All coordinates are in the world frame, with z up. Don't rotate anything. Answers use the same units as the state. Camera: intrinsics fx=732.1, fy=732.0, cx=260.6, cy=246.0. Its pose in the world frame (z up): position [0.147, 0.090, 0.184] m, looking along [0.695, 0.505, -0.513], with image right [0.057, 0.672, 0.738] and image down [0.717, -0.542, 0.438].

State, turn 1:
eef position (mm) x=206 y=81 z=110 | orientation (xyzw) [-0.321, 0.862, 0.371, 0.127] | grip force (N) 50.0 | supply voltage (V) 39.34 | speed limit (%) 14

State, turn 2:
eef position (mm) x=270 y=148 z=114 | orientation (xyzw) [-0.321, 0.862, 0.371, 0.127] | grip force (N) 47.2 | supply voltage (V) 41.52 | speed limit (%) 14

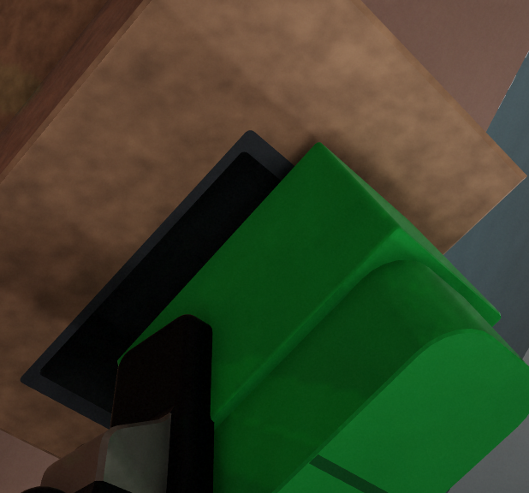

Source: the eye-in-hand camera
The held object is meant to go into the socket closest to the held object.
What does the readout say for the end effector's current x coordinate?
270
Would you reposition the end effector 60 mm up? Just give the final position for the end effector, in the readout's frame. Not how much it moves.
x=270 y=148 z=174
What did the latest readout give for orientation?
[-0.321, 0.862, 0.371, 0.127]
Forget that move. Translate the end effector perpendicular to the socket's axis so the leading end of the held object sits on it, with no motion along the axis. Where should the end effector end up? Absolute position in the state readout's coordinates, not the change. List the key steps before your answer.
Now at x=270 y=148 z=114
Move by x=5 y=-12 z=-8
x: 270 + 5 = 275
y: 148 - 12 = 136
z: 114 - 8 = 106
Answer: x=275 y=136 z=106
